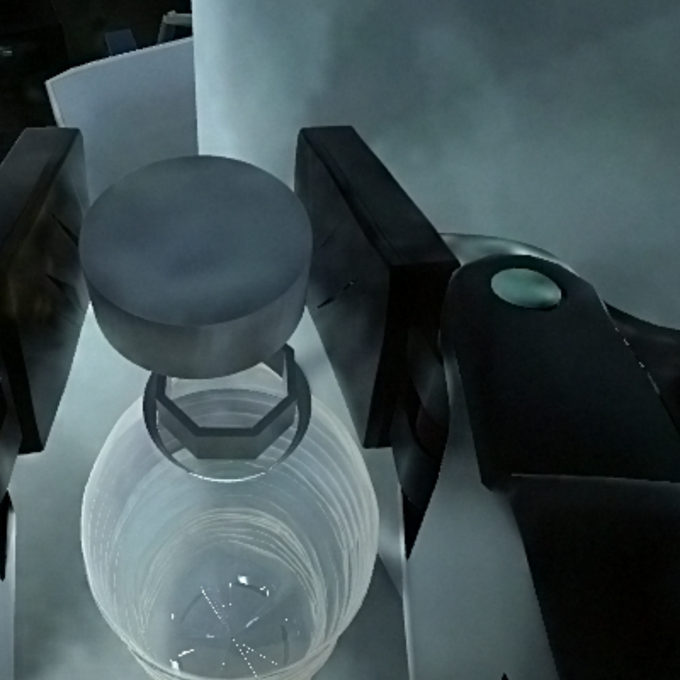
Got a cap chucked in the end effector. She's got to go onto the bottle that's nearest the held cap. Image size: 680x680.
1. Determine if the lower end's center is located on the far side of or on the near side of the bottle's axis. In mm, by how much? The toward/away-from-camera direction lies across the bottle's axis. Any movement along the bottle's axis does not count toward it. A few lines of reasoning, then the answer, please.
Lower end at (199, 288), bottle at (226, 373)
Gap along the axis ≈ 18.3 mm
Pushed straight on, it lands at (204, 364)
Its miss has a component of 9.5 px to the far side
Scale that way ≈ 5.59 px/mm
Offset = 9.5 / 5.59 = 1.7 mm
Answer: 1.7 mm to the far side

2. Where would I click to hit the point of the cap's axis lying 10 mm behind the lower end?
(196, 236)

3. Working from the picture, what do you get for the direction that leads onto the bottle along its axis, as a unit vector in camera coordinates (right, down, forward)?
[0.00, 0.62, 0.78]

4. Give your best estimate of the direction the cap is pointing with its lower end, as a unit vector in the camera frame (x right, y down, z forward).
[0.01, 0.61, 0.79]
